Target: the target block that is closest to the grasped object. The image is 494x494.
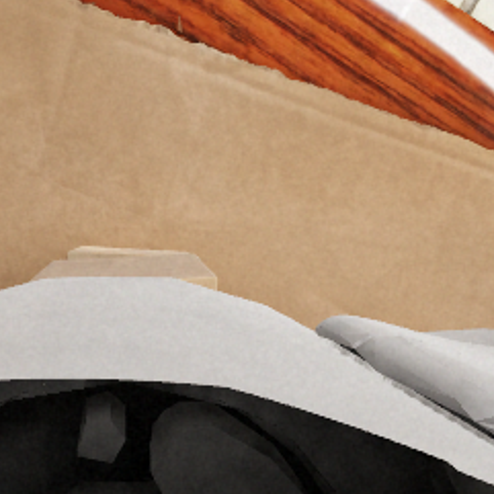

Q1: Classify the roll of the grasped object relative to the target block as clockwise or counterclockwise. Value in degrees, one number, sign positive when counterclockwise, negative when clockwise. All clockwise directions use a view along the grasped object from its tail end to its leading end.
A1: 6
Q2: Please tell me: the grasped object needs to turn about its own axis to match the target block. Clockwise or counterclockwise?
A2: clockwise
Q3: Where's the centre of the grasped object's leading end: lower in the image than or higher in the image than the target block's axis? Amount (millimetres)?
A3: 1.1 mm lower
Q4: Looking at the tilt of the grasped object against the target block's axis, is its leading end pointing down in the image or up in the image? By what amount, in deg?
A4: 4° up
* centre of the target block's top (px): (131, 321)
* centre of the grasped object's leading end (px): (128, 328)
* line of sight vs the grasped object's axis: 15°
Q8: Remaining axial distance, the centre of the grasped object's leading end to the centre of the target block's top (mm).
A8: Hard to tell when looking along the axis: about 0 to 17 mm. A look from the side would help.
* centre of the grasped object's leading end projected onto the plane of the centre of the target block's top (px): (128, 324)
